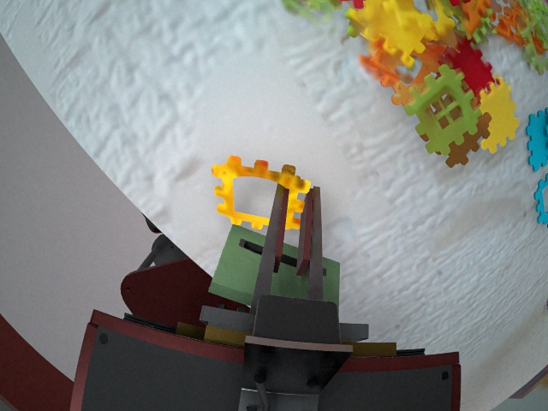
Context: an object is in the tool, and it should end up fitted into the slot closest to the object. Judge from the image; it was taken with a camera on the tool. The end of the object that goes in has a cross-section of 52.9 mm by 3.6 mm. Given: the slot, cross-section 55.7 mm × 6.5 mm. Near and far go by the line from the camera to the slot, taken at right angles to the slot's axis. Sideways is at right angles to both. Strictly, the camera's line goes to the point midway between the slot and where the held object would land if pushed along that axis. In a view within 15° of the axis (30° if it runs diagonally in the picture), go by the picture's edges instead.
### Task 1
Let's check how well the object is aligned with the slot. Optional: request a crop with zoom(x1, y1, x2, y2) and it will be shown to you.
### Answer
zoom(110, 140, 330, 360)
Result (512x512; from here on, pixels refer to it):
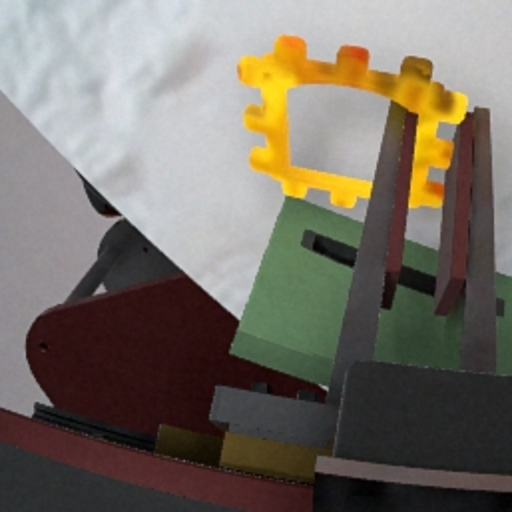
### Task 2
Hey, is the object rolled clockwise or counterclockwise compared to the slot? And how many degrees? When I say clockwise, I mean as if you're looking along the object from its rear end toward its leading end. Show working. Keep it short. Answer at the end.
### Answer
Across its leading end, its midline runs from (284, 191) to (404, 215)
Matched to the slot, that would run from (284, 192) to (404, 215)
So it's rolled about 0°
Answer: 0°
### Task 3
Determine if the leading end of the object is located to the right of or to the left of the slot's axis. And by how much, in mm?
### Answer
Left, 25.8 mm
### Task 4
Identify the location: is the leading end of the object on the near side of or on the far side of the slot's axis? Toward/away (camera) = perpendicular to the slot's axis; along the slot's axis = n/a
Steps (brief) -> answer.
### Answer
Leading end at (343, 203), slot at (407, 276)
Gap along the axis ≈ 6.5 mm
Pushed straight in, it lands at (336, 217)
Its miss has a component of 13.0 px to the far side
Scale that way ≈ 2.75 px/mm
Offset = 13.0 / 2.75 = 4.7 mm
Answer: Far side
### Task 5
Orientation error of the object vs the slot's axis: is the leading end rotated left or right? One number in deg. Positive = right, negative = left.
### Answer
+14
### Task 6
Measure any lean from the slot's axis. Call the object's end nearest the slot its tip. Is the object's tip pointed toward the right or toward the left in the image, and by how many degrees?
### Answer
Toward the right, 14°
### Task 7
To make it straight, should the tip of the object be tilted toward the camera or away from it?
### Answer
The tip should be tilted 8° toward the camera.
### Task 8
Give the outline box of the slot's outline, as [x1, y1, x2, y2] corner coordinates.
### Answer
[314, 236, 494, 311]
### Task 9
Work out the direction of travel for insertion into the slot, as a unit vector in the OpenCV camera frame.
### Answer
[-0.35, 0.64, 0.68]
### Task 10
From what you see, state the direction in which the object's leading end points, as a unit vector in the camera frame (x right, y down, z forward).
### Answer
[-0.08, 0.67, 0.73]
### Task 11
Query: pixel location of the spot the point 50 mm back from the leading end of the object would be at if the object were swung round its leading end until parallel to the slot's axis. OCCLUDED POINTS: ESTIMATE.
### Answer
(412, 71)
